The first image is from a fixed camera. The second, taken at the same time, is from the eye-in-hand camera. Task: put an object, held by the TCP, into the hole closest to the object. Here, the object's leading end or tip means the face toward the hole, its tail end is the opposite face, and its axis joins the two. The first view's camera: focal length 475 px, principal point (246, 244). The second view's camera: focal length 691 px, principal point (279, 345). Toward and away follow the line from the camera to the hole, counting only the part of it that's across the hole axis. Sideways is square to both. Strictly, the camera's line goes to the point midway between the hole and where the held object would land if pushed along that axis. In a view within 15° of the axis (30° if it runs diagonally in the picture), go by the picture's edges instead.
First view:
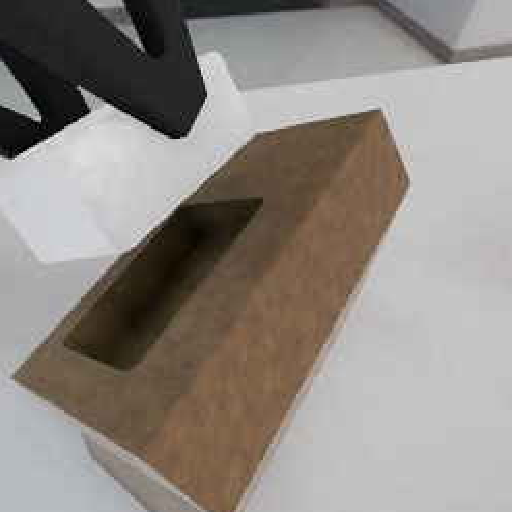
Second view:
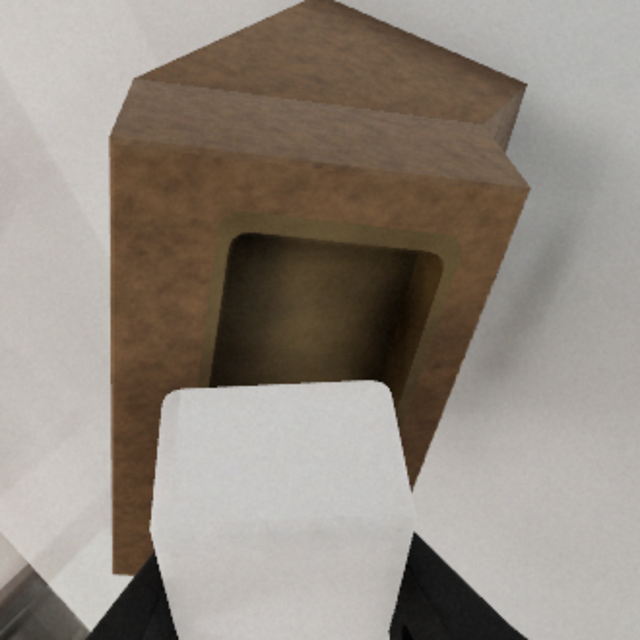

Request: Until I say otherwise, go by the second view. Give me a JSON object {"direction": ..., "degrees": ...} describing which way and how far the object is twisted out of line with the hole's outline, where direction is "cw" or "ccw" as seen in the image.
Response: {"direction": "ccw", "degrees": 10}

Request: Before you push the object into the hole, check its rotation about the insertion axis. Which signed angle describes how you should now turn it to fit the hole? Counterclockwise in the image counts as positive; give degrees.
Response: -10°

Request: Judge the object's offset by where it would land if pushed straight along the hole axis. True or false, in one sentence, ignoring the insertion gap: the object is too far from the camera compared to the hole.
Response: True, it is too far from the camera.

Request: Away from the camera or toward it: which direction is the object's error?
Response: Away from the camera.

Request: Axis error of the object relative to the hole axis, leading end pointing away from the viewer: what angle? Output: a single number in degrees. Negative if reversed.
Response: -8

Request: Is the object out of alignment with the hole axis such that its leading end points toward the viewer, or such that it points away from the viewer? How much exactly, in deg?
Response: toward, 8 degrees
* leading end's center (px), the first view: (157, 195)
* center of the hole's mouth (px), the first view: (164, 270)
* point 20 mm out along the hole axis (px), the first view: (116, 213)
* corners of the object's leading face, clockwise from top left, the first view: (40, 267), (171, 159), (259, 132), (133, 254)
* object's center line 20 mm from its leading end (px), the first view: (113, 120)
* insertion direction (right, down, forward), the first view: [0.49, 0.71, 0.51]
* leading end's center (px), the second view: (276, 483)
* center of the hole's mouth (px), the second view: (307, 377)
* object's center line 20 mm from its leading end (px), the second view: (281, 598)
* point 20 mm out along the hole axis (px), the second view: (316, 458)
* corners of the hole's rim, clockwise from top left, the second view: (222, 229), (448, 253), (371, 485), (197, 474)
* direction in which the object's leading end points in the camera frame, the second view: [-0.04, -0.72, 0.69]
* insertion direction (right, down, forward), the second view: [-0.04, -0.61, 0.79]
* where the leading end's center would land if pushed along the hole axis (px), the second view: (273, 411)
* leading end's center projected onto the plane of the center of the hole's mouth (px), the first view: (196, 246)
